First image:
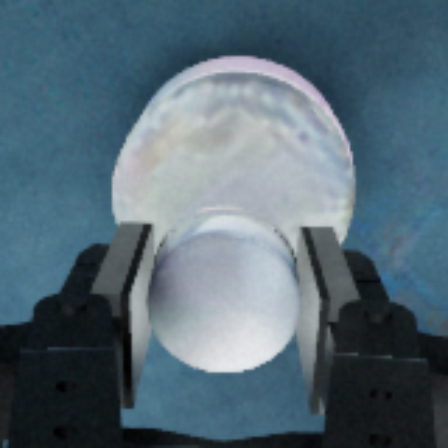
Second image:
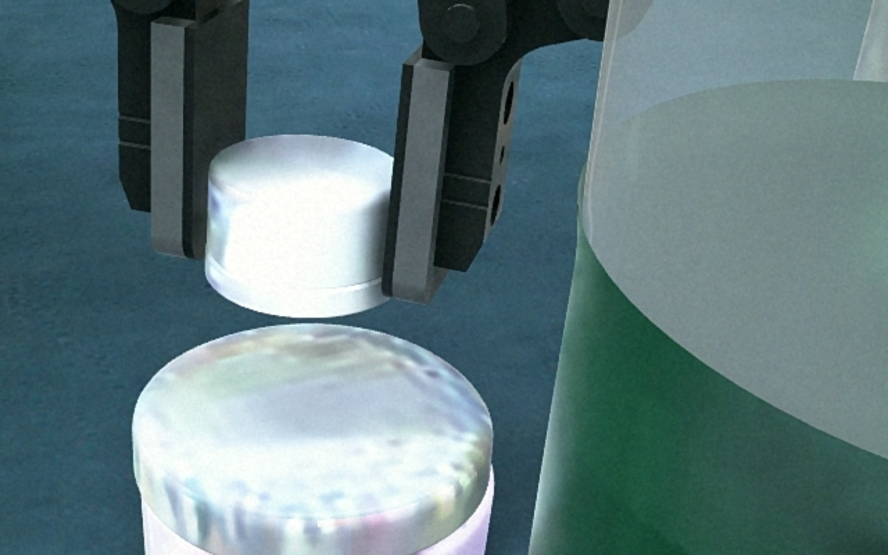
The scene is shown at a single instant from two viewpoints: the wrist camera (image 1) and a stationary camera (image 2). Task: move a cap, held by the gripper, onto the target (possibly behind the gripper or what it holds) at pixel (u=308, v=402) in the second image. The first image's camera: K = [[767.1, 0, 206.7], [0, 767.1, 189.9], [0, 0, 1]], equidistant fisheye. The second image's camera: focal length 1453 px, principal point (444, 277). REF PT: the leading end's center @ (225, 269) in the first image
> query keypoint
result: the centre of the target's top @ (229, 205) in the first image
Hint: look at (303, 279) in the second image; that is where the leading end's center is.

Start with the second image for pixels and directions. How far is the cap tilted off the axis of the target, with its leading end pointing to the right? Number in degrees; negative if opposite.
-1

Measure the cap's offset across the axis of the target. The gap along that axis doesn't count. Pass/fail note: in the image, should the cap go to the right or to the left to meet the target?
To the right

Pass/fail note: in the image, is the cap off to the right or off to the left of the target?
Off to the left

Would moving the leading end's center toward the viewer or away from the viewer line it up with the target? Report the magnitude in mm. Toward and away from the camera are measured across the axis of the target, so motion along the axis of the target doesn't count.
away, 3.9 mm

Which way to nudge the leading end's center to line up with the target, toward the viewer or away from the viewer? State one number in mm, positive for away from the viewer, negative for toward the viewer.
3.9

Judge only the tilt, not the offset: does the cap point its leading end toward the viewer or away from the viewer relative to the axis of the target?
toward

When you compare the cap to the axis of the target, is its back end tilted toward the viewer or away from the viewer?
away
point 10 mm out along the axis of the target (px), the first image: (228, 222)
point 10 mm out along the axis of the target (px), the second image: (310, 351)
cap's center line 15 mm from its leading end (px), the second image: (308, 189)
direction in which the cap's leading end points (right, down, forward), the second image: [-0.09, 0.91, 0.39]
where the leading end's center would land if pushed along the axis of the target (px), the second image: (298, 415)
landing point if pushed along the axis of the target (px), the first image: (227, 221)
